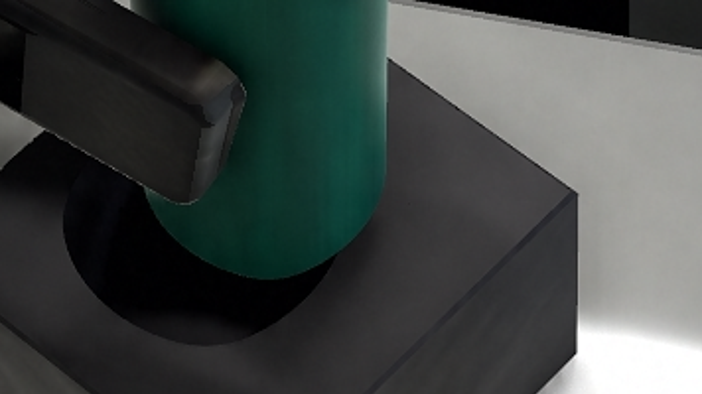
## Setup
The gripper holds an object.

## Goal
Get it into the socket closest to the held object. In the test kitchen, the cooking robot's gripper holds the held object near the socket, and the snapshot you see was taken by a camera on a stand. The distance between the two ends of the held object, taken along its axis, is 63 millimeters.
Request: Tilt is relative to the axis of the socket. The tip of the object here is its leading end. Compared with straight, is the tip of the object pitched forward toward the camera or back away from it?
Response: The tip is pitched forward toward the camera.
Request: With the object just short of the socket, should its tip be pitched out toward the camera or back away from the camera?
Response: Back away from the camera
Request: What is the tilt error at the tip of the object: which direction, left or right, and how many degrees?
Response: Left, 3°
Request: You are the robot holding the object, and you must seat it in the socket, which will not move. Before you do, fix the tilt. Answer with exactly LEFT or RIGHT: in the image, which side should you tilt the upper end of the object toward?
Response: LEFT
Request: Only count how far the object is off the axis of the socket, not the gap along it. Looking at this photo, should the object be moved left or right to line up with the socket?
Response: It should be moved left.
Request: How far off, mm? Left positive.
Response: -7 mm
